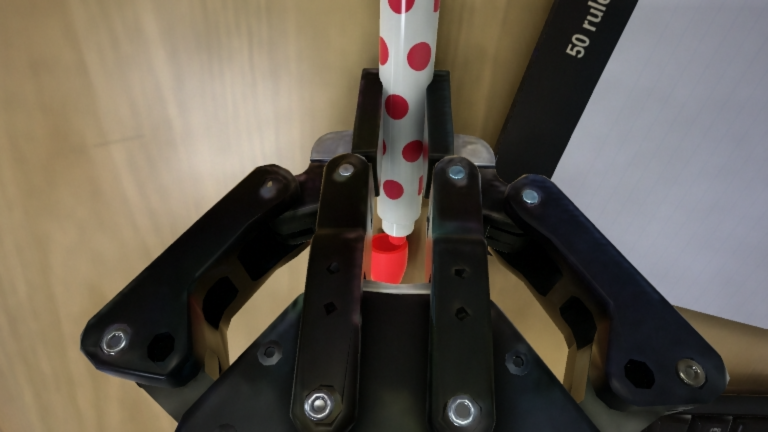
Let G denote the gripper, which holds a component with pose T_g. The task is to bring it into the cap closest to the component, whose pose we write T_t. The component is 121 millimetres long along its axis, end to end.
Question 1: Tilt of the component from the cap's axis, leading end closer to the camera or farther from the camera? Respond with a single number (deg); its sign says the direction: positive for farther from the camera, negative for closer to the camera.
10
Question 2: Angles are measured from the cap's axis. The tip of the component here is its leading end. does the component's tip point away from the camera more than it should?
yes
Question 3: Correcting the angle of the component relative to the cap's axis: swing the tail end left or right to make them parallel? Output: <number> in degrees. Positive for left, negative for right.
1
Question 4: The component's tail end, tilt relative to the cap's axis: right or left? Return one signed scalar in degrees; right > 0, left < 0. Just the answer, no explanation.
1
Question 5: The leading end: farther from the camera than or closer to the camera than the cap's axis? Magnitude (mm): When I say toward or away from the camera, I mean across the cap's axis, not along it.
2.5 mm closer
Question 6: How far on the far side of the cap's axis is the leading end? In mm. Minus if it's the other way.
-2.5
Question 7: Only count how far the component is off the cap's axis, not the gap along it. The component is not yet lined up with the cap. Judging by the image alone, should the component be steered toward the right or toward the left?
Toward the left
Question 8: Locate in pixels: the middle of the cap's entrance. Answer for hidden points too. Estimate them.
[387, 243]
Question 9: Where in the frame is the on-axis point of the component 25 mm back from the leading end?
[399, 190]
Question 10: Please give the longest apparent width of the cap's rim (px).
32
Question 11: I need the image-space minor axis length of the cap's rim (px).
16
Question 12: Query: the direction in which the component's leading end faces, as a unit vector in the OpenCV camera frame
[-0.02, 0.80, 0.61]
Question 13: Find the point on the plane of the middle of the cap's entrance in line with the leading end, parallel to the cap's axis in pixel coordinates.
[397, 246]
